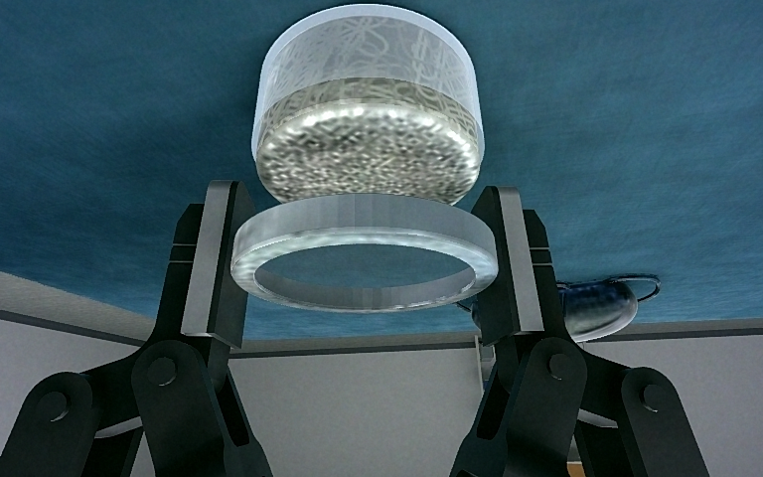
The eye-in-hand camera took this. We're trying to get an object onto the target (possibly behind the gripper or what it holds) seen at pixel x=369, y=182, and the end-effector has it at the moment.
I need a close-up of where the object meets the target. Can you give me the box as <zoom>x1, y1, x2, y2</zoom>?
<zoom>110, 0, 540, 430</zoom>
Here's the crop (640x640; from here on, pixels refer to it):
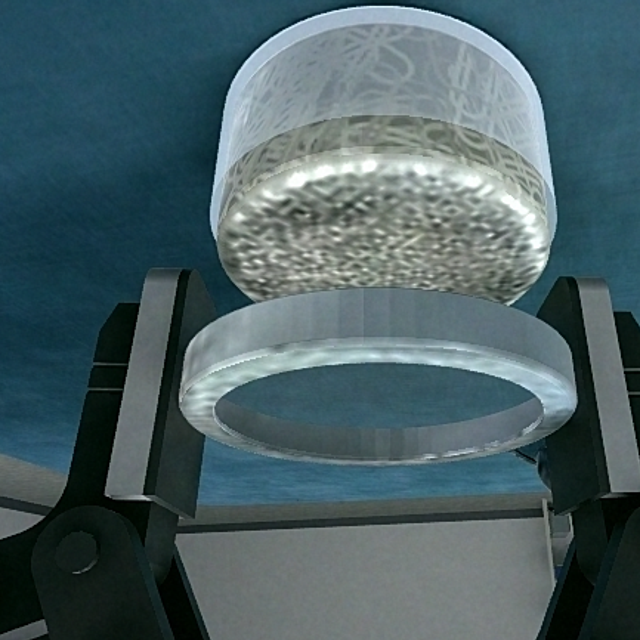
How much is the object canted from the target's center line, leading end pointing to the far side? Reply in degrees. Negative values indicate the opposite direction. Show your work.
Leading end at (380, 378)
10 mm back along its center line: (380, 436)
If it were straight, that would be at (380, 436)
The difference has a component of 0.1 px to the far side
At about 1.7 px/mm, that's 0.1 / 1.7 = 0.1 mm
Its rear end leans asin(0.1 / 10) = 1° that way, so its leading end points to the near side
Answer: -1
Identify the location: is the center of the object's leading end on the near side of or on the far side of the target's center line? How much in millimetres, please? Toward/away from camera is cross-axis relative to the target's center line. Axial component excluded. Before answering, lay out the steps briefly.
Leading end at (380, 378), target at (385, 271)
Gap along the axis ≈ 17.7 mm
Pushed straight on, it lands at (380, 286)
Its miss has a component of 14.9 px to the far side
Scale that way ≈ 2.91 px/mm
Offset = 14.9 / 2.91 = 5.1 mm
Answer: 5.1 mm to the far side
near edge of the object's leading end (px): (379, 285)
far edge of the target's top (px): (384, 340)
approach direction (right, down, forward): [-0.01, -0.92, 0.40]
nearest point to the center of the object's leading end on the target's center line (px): (385, 366)
